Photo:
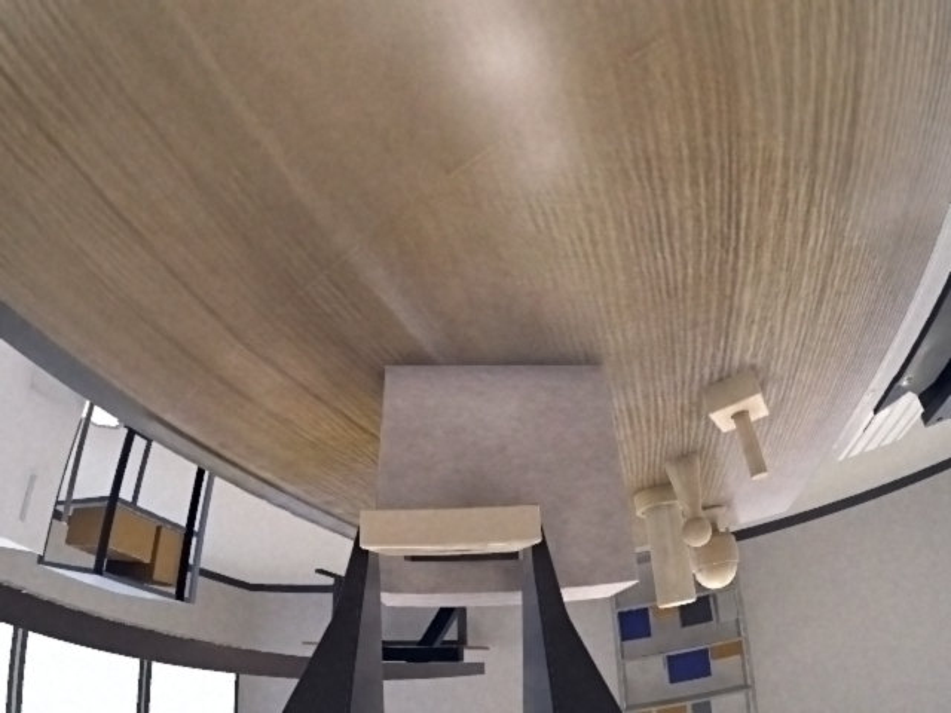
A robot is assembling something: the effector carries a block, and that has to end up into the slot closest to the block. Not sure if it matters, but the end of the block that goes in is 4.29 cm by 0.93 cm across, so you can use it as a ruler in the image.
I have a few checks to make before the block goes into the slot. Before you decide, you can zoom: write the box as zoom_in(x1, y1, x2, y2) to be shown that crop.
zoom_in(300, 390, 560, 650)
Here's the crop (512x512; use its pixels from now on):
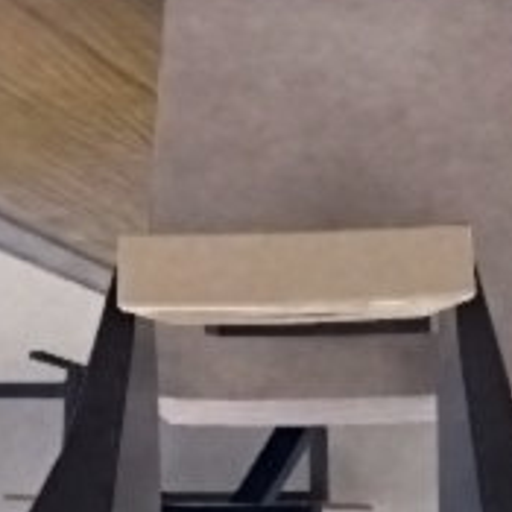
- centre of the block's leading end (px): [297, 295]
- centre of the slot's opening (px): [328, 309]
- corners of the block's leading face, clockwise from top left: [166, 269], [426, 261], [429, 316], [167, 325]
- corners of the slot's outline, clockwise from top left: [205, 282], [448, 278], [452, 331], [204, 335]
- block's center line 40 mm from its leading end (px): [298, 273]
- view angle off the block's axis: 4 deg
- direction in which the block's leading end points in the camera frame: [-0.05, 0.43, 0.90]
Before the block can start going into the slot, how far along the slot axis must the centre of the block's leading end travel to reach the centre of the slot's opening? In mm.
Unclear from nearly end-on: about 0 to 16 mm. A side view would help.
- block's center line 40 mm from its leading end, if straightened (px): [297, 217]
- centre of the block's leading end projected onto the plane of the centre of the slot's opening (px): [297, 313]
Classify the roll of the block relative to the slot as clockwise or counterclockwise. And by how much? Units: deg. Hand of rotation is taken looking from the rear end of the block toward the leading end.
counterclockwise, 1 deg
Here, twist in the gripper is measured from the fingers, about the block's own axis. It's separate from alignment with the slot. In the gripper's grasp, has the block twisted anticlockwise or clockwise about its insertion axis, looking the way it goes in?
Anticlockwise
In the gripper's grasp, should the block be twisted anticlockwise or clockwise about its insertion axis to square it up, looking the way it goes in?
Clockwise
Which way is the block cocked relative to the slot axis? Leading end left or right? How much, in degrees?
0 deg
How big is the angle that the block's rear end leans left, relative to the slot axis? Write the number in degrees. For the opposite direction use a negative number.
0
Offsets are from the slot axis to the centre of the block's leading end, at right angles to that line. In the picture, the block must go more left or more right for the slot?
More right
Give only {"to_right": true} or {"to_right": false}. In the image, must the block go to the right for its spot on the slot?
{"to_right": true}
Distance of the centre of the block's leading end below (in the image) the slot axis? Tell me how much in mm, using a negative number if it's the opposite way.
1
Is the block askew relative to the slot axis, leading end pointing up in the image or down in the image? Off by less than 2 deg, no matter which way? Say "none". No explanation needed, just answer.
up
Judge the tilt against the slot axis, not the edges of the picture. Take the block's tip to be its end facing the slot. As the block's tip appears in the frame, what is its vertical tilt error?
Tip tilted up
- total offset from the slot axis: 5 mm
